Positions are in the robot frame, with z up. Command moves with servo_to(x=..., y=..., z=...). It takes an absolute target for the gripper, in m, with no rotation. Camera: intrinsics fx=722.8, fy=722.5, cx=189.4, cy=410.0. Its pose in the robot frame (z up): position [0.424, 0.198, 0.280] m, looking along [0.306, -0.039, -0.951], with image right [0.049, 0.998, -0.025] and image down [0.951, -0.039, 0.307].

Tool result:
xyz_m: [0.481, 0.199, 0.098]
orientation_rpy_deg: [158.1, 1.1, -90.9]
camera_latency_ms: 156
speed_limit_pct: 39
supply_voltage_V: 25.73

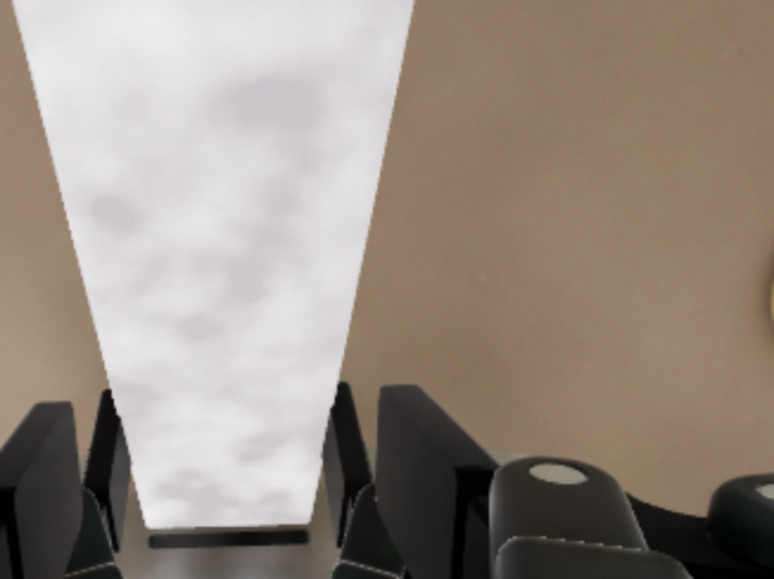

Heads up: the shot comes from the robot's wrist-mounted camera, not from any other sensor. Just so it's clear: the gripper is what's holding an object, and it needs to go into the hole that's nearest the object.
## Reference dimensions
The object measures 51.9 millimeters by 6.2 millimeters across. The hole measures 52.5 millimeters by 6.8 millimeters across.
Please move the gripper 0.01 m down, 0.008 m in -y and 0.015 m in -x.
servo_to(x=0.466, y=0.191, z=0.088)
